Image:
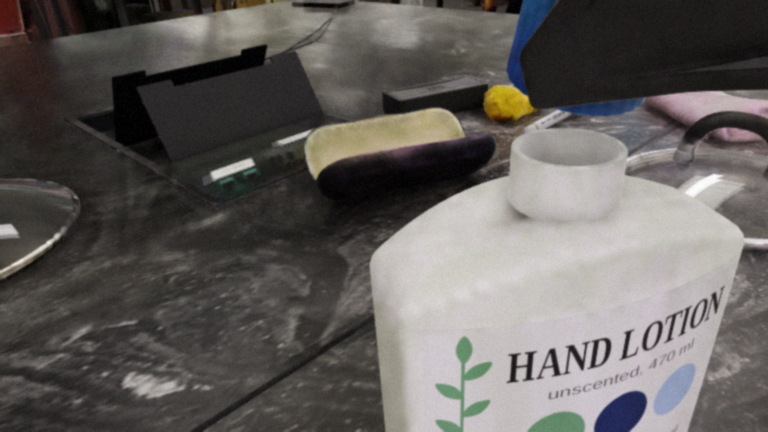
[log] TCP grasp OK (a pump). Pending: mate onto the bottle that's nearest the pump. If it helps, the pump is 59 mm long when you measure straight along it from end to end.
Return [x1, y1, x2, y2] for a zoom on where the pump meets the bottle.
[420, 0, 660, 240]
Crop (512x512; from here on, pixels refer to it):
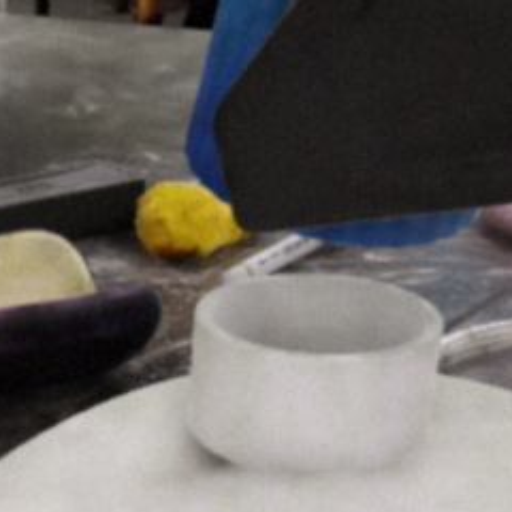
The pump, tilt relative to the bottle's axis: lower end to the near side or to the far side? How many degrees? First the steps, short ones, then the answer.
If it were straight, the pump would be seen about 75° from end-on
It's seen about 65° from end-on
Its rear end leans 75 - 65 = 10° to the near side, so its lower end points to the far side
=> far side, 10°
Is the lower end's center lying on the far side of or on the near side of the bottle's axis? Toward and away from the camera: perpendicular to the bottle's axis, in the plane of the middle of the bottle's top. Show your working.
Lower end at (329, 175), bottle at (316, 312)
Gap along the axis ≈ 15.7 mm
Pushed straight on, it lands at (314, 317)
Its miss has a component of 5.8 px to the near side
Scale that way ≈ 3.29 px/mm
Offset = 5.8 / 3.29 = 1.8 mm
=> near side
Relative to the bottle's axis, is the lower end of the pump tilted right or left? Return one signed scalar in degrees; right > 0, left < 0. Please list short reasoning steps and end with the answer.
Lower end at (329, 175)
10 mm back along its center line: (358, 82)
If it were straight, that would be at (339, 75)
The difference has a component of 19.0 px right
At about 10.7 px/mm, that's 19.0 / 10.7 = 1.8 mm
Its rear end leans asin(1.8 / 10) = 10° that way, so its lower end points left
=> -10
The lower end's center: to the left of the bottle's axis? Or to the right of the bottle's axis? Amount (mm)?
left, 0.2 mm
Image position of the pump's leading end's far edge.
(339, 117)
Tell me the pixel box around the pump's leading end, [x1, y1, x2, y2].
[183, 111, 479, 252]
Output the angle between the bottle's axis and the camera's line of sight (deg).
69°
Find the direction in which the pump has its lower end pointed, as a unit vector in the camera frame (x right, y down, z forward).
[-0.07, 0.76, 0.65]
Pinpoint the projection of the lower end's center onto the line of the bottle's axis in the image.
(331, 171)
